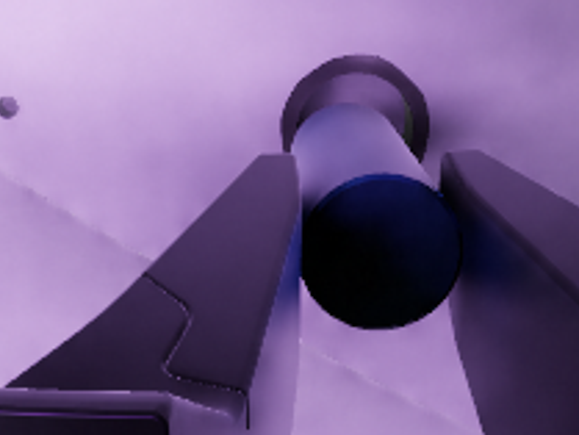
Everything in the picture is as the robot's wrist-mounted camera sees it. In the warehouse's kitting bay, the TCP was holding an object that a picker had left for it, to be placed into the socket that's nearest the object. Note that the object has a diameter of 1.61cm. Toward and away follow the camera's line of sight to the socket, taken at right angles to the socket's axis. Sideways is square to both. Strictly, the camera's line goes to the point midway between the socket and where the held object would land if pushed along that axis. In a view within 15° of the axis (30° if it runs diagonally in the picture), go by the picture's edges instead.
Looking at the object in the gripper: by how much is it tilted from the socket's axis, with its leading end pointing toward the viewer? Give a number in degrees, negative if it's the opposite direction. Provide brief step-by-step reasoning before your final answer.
Leading end at [346, 157]
30 mm back along its center line: [364, 207]
If it were straight, that would be at [372, 226]
The difference has a component of 20.4 px toward the viewer
At about 8.13 px/mm, that's 20.4 / 8.13 = 2.5 mm
Its back end leans asin(2.5 / 30) = 5° that way, so its leading end points away from the viewer
So: -5
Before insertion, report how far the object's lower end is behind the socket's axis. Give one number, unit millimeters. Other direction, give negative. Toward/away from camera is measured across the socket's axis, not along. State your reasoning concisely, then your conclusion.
Leading end at [346, 157], socket at [355, 131]
Gap along the axis ≈ 2.4 mm
Pushed straight in, it lands at [344, 153]
Its miss has a component of 16.0 px away from the viewer
Scale that way ≈ 6.61 px/mm
Offset = 16.0 / 6.61 = 2.4 mm
So: 2.4
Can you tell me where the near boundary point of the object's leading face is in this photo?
[324, 106]
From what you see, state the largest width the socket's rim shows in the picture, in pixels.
118 px
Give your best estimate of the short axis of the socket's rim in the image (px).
113 px
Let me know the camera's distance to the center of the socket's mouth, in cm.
14.9 cm
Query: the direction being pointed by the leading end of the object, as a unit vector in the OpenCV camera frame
[-0.05, -0.05, 1.00]
